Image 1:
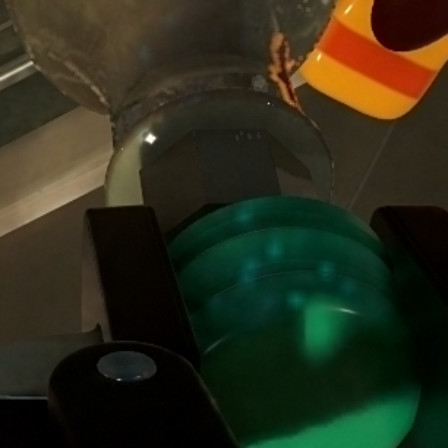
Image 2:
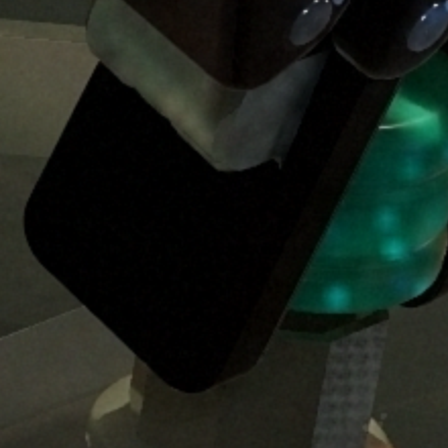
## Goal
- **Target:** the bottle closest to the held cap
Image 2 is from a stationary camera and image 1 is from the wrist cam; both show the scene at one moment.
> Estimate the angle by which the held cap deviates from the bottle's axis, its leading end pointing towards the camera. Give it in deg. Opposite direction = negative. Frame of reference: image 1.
-1.3
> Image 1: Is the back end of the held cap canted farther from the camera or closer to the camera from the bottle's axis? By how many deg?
closer, 1.3°
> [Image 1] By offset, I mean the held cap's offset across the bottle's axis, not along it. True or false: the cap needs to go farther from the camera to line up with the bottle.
True
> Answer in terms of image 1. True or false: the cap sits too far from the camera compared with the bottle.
False
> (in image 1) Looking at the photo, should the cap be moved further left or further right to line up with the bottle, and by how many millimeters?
Further left, 2.8 mm
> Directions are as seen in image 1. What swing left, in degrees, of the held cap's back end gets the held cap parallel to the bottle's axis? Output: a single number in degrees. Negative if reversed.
+0.3
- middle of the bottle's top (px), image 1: (236, 274)
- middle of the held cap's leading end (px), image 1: (267, 292)
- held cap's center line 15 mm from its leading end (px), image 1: (291, 393)
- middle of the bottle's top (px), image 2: (271, 284)
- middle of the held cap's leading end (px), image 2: (288, 241)
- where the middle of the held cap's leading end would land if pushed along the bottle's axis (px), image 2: (277, 302)
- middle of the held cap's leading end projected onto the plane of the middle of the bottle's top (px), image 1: (259, 257)
